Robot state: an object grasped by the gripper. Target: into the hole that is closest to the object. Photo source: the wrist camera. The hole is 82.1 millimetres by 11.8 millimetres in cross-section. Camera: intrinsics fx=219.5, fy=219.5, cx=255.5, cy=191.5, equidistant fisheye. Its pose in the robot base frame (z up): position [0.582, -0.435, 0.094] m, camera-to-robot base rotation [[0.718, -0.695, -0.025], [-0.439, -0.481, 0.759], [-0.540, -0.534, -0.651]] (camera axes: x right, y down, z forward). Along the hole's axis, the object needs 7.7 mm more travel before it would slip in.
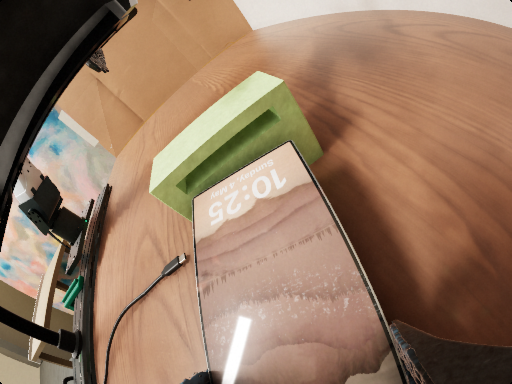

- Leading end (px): (241, 172)
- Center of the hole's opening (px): (226, 152)
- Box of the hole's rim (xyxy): [175, 105, 281, 195]
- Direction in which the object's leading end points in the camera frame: [-0.20, -0.72, 0.67]
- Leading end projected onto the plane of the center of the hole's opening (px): (238, 166)
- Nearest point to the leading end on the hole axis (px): (229, 157)
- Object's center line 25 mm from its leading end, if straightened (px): (253, 195)

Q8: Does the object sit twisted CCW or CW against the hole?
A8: It sits twisted 2.3° CW.

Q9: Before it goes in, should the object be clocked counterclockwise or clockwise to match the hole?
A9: counterclockwise

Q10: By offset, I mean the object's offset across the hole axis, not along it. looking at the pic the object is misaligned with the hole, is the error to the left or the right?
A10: to the right

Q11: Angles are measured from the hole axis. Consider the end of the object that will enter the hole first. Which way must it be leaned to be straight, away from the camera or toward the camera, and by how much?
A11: Away from the camera, 5.8°

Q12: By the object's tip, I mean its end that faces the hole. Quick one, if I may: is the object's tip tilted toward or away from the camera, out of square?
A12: Toward

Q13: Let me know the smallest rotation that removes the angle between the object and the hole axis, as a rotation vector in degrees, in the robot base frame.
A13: [-3, 1, 10]

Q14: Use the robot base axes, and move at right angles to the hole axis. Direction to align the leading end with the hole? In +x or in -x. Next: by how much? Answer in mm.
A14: 0.8 mm +x

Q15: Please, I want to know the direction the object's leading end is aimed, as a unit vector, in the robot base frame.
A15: [0.34, 0.94, 0.05]

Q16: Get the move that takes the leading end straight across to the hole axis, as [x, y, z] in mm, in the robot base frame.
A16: [0.8, -0.1, 14.2]

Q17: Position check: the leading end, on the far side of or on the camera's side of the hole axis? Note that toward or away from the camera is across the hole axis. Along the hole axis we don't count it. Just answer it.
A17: Far side

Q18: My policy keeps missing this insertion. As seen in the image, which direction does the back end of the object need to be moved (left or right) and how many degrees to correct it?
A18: Right, 8.8 degrees

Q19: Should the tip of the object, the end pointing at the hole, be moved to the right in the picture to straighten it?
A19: No
